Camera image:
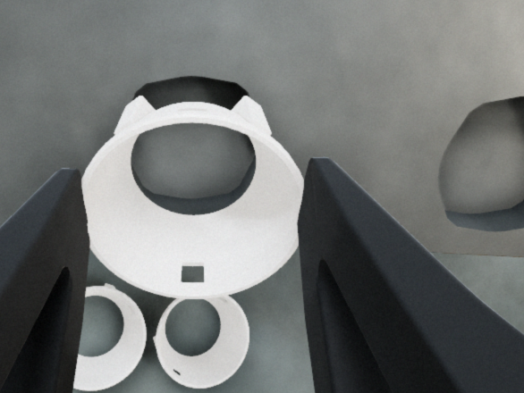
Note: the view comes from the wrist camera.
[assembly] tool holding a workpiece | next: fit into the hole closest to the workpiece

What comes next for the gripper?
Swing the workpiece's tail end 11.2° towards the camera, pivoting on its leading end. Shift the workpiece 3.0 mm away from the camera. Then slide it straight in.
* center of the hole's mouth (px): (191, 149)
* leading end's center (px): (193, 165)
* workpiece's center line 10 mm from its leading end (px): (192, 194)
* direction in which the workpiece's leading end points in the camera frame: [0.02, -0.52, 0.85]
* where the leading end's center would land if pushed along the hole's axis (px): (192, 137)
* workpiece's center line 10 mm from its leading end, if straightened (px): (194, 184)
